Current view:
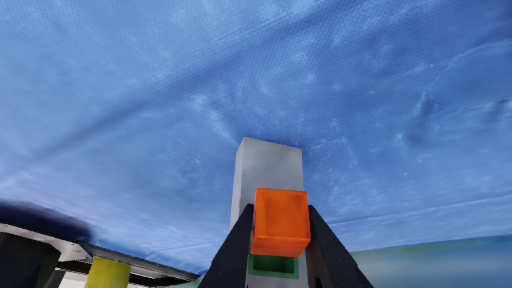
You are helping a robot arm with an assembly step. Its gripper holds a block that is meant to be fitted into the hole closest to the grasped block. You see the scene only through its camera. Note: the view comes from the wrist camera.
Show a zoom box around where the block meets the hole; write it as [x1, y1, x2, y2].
[190, 158, 320, 288]
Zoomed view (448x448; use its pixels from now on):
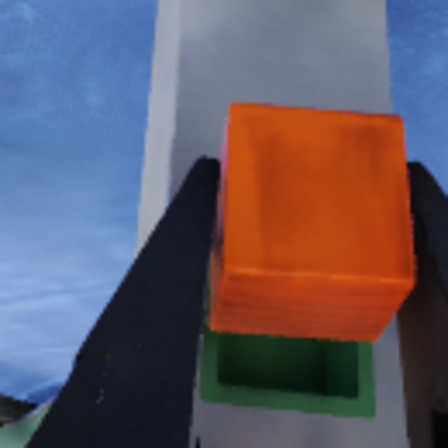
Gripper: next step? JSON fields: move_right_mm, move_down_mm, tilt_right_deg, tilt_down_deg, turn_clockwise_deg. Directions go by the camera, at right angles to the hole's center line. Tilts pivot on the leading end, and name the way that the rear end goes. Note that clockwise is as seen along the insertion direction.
{"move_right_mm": 10.4, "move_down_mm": 1.0, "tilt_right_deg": 13, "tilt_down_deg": 4, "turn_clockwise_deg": -1}
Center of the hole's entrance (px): [289, 314]
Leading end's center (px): [292, 255]
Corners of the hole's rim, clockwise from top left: [222, 233], [354, 252], [359, 399], [216, 384]
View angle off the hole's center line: 25°
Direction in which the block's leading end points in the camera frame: [-0.09, 0.61, 0.78]
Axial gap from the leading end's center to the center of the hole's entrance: 29.2 mm
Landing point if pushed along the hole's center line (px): [234, 304]
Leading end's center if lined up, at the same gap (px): [355, 267]
